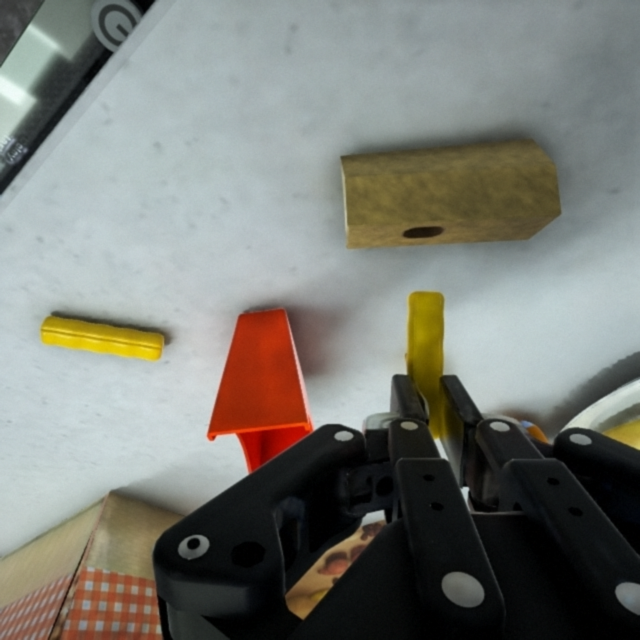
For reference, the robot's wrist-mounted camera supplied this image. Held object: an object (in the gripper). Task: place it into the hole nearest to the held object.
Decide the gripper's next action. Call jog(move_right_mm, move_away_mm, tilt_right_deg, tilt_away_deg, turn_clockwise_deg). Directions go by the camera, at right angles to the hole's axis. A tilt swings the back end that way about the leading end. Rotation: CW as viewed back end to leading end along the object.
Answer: jog(0.6, -8.4, 5, -6, 0)
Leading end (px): [425, 291]
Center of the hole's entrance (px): [423, 232]
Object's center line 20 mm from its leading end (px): [424, 346]
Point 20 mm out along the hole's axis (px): [427, 287]
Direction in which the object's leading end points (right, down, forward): [0.02, -1.00, 0.02]
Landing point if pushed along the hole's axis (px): [421, 239]
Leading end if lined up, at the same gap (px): [427, 286]
